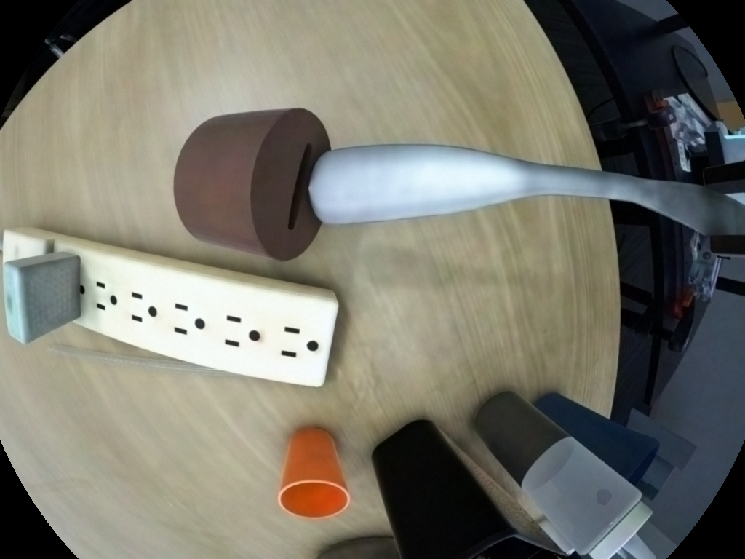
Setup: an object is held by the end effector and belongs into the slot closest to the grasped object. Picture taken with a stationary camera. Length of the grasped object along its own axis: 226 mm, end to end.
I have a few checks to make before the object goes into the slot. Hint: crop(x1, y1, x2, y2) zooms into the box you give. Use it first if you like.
crop(170, 30, 610, 470)
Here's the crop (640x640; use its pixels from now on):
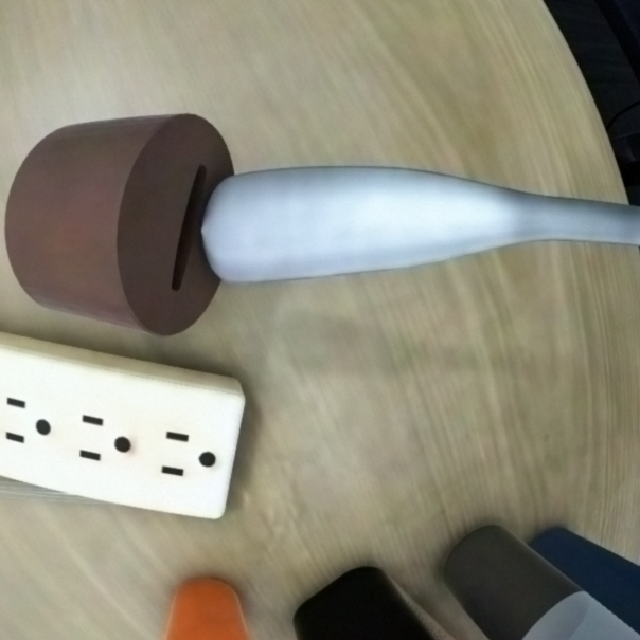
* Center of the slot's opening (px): [189, 226]
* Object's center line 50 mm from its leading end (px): [463, 220]
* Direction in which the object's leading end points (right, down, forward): [-0.98, -0.01, 0.20]
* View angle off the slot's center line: 60°
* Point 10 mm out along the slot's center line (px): [235, 232]
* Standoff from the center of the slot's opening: 2 mm
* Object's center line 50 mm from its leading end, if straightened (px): [462, 276]
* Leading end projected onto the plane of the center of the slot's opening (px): [193, 229]
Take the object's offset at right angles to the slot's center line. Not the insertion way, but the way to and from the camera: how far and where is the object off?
2 mm too far from the camera
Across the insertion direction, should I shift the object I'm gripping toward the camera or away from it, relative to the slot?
I should shift it toward the camera.
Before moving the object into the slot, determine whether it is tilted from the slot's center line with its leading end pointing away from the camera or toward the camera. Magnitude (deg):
Toward, 4°
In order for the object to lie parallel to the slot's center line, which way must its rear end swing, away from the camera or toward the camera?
Toward
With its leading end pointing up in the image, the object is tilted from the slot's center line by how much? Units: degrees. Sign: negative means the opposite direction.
-12
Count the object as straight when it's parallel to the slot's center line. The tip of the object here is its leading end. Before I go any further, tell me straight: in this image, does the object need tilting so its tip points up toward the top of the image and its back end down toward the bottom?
Yes
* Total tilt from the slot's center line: 13°
